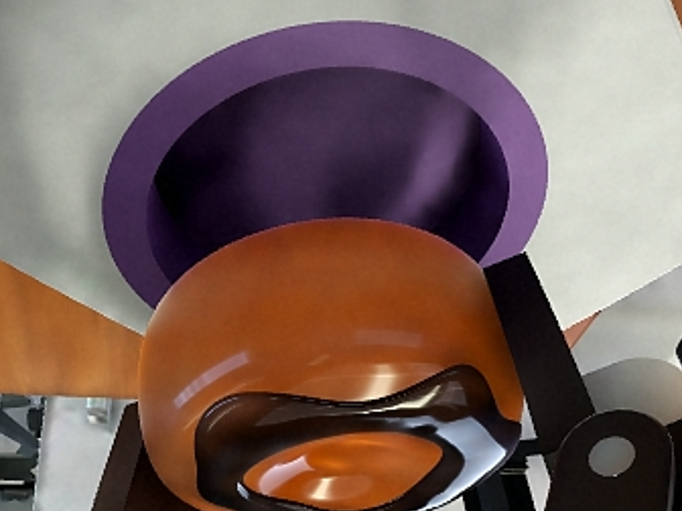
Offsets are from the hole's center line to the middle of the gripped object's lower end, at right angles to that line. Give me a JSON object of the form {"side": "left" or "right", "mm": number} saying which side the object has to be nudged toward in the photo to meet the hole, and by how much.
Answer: {"side": "right", "mm": 5}
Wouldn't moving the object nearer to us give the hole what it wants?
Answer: Yes
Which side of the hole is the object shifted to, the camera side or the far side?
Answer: The far side, 12 mm.
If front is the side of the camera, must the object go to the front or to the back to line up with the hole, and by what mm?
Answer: To the front, 12 mm.
